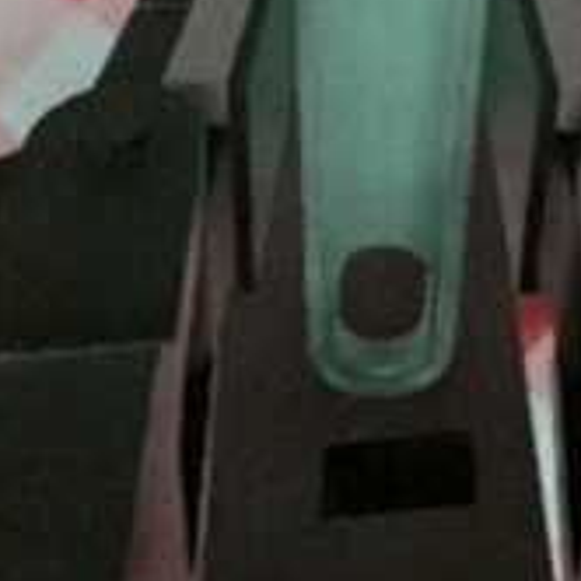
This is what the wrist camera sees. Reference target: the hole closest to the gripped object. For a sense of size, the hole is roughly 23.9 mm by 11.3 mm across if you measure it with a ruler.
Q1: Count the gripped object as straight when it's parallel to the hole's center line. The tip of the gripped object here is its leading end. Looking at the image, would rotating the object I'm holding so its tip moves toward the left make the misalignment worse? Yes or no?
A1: Yes
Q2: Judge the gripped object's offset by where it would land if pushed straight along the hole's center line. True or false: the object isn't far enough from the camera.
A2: True
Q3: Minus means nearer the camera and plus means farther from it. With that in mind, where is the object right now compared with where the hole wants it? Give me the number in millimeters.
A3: -0.8 mm
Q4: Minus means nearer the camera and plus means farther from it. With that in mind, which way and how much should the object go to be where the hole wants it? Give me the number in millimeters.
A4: +0.8 mm
